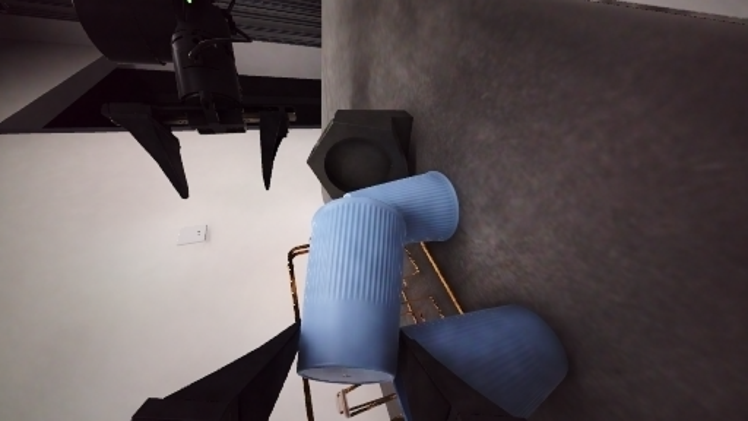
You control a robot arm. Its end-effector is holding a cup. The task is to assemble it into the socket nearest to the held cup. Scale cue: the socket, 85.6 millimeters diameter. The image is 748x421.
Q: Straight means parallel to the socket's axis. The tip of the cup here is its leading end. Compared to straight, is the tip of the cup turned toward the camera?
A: Yes
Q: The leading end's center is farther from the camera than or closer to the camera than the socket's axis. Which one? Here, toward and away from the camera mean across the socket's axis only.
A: Closer
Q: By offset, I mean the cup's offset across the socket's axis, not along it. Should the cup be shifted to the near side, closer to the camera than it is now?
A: No
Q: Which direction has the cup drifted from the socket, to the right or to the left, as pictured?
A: It has drifted to the right.
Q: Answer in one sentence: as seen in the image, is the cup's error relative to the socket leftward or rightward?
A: Its error is rightward.
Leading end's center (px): (359, 230)
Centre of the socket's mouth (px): (358, 169)
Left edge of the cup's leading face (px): (311, 225)
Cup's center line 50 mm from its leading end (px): (354, 282)
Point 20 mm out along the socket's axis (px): (356, 178)
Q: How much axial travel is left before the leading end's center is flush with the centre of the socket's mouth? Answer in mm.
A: Can't tell exactly at this size: roughly 83 to 114 mm. A closer look would help.
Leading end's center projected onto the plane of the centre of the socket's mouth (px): (366, 164)
